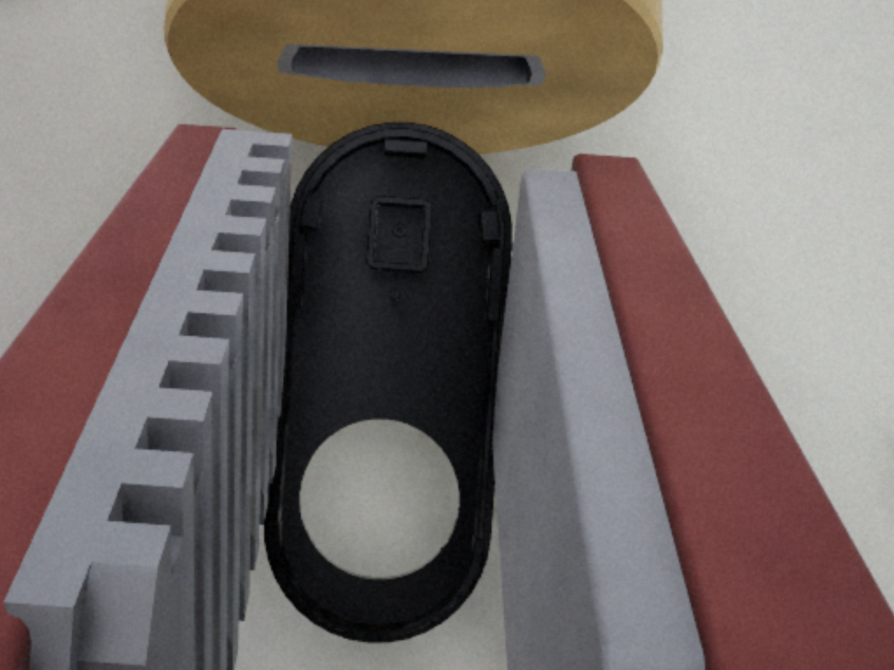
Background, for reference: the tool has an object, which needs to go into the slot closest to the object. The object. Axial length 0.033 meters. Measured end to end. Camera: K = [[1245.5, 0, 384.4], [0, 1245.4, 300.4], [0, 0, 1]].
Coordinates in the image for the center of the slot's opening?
(411, 68)

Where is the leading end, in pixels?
(407, 121)

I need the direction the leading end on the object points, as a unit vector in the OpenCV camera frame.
[0.08, -1.00, 0.02]

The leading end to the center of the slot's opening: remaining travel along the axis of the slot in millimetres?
4 mm

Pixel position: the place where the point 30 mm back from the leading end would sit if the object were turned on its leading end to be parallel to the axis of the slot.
(386, 612)

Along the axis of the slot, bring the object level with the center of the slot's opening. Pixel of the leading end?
(410, 57)

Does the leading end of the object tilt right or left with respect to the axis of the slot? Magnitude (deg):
Right, 2°

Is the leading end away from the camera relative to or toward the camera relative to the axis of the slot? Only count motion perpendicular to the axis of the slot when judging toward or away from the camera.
Toward

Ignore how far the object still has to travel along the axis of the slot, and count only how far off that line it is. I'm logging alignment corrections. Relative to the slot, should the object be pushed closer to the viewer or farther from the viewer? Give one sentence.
It should be pushed farther from the viewer.

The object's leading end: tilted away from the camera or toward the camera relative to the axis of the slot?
Toward
